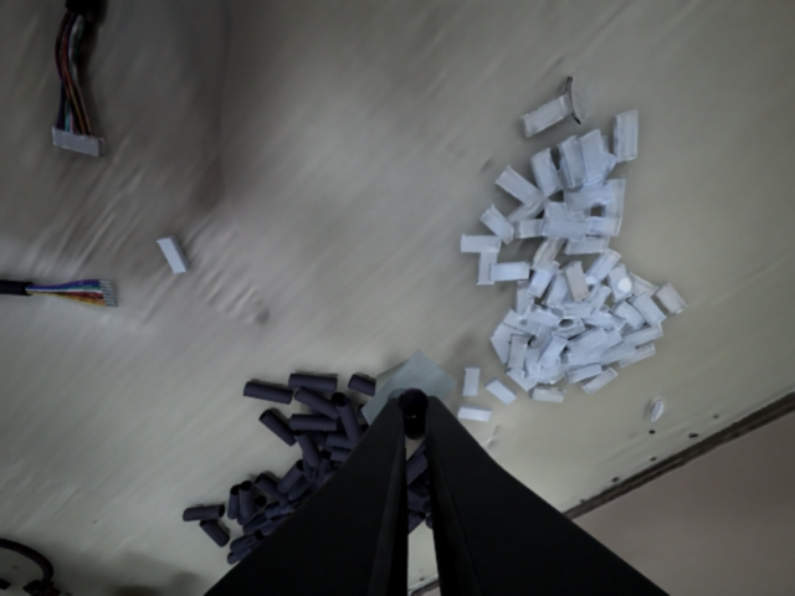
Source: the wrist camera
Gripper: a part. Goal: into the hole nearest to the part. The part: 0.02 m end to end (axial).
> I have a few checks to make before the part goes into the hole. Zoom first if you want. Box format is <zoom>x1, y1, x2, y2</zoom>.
<zoom>350, 330, 510, 490</zoom>
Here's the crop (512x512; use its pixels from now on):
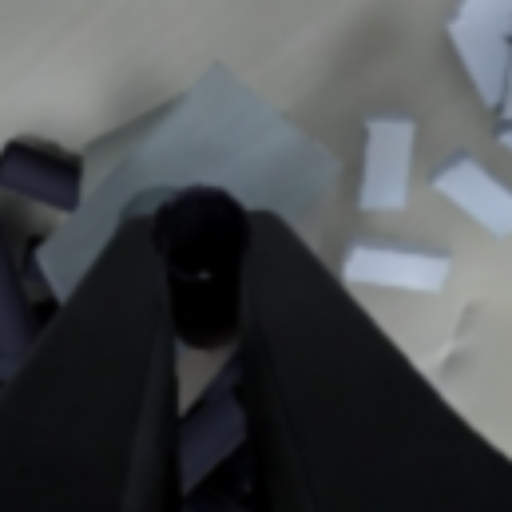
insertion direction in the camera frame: [0.04, 0.53, 0.84]
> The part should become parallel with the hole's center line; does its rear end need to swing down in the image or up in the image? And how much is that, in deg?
down, 1 degree
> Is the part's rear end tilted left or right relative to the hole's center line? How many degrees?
left, 1 degree
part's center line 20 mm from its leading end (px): (201, 234)
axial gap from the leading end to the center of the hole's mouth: 8.4 mm
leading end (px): (206, 308)
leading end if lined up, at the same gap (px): (160, 204)
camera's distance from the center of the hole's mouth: 10.2 cm
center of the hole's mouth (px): (163, 232)
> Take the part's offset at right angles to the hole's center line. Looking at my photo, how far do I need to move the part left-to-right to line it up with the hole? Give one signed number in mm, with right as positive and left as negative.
-3.6 mm
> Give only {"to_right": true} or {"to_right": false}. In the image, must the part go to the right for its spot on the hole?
{"to_right": false}
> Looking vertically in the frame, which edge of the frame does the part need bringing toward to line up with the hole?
The top edge
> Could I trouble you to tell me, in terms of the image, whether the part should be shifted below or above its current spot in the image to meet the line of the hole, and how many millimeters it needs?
Above, 8.2 mm
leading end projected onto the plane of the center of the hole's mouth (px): (206, 329)
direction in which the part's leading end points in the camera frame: [0.06, 0.55, 0.83]
